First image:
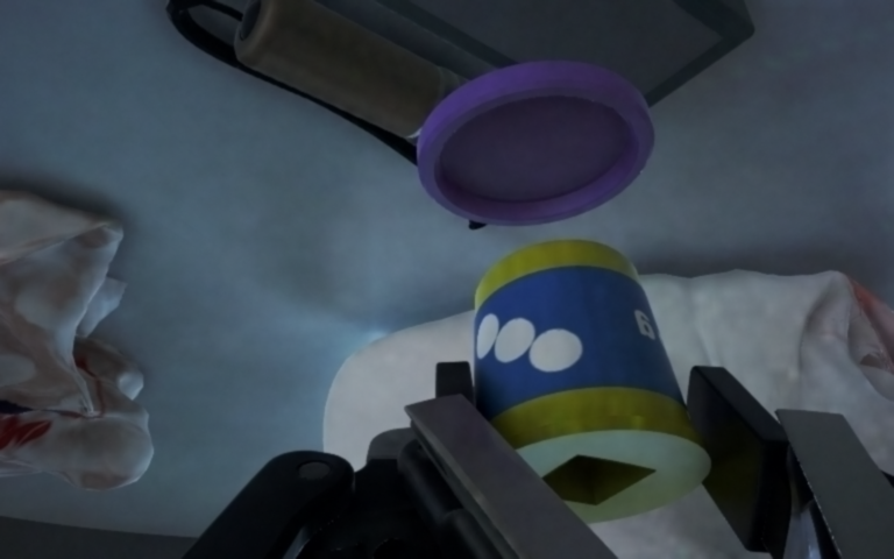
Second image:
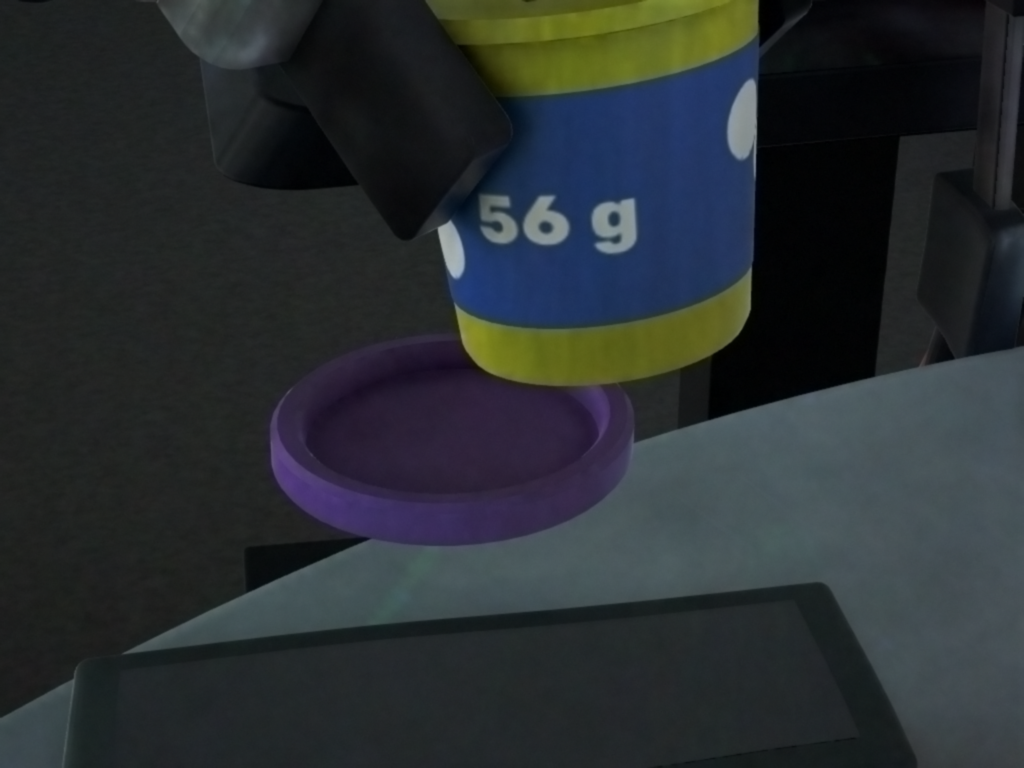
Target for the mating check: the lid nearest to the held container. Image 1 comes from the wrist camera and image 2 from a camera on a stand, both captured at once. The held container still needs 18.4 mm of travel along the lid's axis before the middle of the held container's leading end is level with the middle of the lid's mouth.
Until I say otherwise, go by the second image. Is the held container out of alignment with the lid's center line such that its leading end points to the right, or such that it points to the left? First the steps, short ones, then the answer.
Leading end at [606, 330]
30 mm back along its center line: [578, 106]
If it were straight, that would be at [607, 111]
The difference has a component of 27.9 px to the left
At about 8.1 px/mm, that's 27.9 / 8.1 = 3.4 mm
Its tail end leans asin(3.4 / 30) = 7° that way, so its leading end points to the right
Answer: right

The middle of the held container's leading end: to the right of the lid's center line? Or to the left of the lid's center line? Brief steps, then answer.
Leading end at [606, 330], lid at [451, 412]
Gap along the axis ≈ 18.4 mm
Pushed straight in, it lands at [606, 454]
Its miss has a component of 154.8 px to the right
Scale that way ≈ 7.34 px/mm
Offset = 154.8 / 7.34 = 21.1 mm
Answer: right

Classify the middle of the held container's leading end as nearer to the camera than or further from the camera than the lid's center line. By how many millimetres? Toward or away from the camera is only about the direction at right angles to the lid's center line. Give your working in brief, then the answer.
The second image: leading end at [606, 330], lid at [451, 412]
The first image: leading end at [555, 289], lid at [534, 164]
Let g be the gap along the axis, d the offset away from the second image's camera, and s the offset to the right in the second image
s ≈ 21.1 mm
In the second image it looks 9.8 mm out along the axis: 0.88 g + 0.47 d - 0.02 s = 9.8
In the first image it looks 0.8 mm across the axis (right is positive): 0.84 d + 0.54 s = 0.8
Solving: g = 18.4 mm, d = -12.6 mm
Answer: nearer, 12.6 mm

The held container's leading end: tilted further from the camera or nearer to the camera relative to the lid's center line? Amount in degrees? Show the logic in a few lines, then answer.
If it were straight, the held container would be seen about 64° from end-on
It's seen about 69° from end-on
Its tail end leans 69 - 64 = 5° further from the camera, so its leading end points nearer to the camera
Answer: nearer, 5 deg
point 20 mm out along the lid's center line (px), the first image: [545, 243]
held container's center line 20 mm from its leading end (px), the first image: [567, 363]
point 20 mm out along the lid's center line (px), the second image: [446, 281]
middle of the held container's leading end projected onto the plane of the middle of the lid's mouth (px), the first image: [546, 222]

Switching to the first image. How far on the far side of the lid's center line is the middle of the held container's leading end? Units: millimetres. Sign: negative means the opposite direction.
24.6

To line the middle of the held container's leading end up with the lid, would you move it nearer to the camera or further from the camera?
nearer
